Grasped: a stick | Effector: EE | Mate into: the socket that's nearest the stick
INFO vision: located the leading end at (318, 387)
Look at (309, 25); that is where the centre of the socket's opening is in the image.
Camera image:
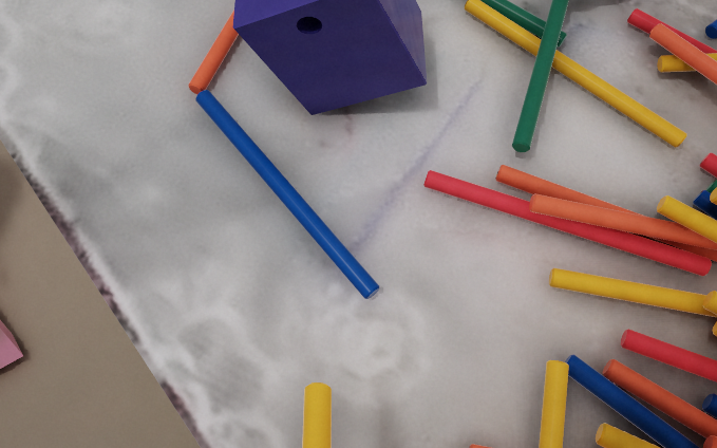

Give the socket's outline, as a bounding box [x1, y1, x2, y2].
[296, 16, 322, 34]
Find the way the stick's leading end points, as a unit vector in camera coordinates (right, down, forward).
[0.01, -0.76, 0.65]
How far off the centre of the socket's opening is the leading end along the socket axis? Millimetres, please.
83.3 mm
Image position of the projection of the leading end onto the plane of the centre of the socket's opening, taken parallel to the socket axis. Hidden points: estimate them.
(322, 25)
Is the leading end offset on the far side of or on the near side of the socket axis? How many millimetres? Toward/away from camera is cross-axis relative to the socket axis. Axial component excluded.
near side, 0.3 mm
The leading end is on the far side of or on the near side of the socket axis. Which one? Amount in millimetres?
near side, 0.3 mm
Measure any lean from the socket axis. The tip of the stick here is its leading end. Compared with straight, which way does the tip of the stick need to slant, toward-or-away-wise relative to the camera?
Toward the camera
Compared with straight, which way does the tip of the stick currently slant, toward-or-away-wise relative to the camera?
Away from the camera
